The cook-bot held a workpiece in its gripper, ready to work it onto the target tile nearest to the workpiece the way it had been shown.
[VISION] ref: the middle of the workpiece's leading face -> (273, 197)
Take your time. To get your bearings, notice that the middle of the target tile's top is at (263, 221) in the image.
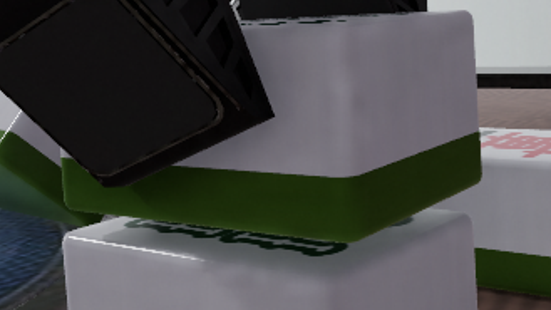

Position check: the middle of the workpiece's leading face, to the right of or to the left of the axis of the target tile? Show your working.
Leading end at (273, 197), target tile at (263, 221)
Gap along the axis ≈ 3.5 mm
Pushed straight on, it lands at (275, 221)
Its miss has a component of 11.5 px to the right
Scale that way ≈ 7.01 px/mm
Offset = 11.5 / 7.01 = 1.6 mm
So: right
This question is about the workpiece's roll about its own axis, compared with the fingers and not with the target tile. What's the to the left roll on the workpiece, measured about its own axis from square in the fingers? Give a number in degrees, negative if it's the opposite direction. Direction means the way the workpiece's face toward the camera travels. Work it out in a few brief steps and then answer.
Across its leading end, its midline runs from (148, 186) to (429, 212)
Square in the fingers, that would run from (148, 186) to (429, 212)
So it's rolled about 0°
So: 0
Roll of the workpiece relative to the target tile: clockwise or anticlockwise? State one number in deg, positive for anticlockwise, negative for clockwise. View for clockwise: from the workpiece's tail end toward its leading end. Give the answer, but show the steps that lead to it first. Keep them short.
Across its leading end, its midline runs from (148, 186) to (429, 212)
Matched to the target tile, that would run from (156, 184) to (422, 215)
So it's rolled about 4° anticlockwise
So: 4
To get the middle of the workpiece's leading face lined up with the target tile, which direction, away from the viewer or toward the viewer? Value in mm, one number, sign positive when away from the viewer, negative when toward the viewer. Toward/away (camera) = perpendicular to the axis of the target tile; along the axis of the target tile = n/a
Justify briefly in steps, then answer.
Leading end at (273, 197), target tile at (263, 221)
Gap along the axis ≈ 3.5 mm
Pushed straight on, it lands at (275, 221)
Its miss has a component of 1.4 px toward the viewer
Scale that way ≈ 1.64 px/mm
Offset = 1.4 / 1.64 = 0.9 mm
So: 0.9
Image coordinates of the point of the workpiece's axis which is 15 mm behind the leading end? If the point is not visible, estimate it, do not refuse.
(266, 93)
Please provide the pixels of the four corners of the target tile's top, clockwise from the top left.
(53, 232), (225, 184), (479, 210), (323, 279)
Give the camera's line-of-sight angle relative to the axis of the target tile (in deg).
77
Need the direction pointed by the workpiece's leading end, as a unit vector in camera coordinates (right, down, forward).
[0.06, 1.00, 0.07]
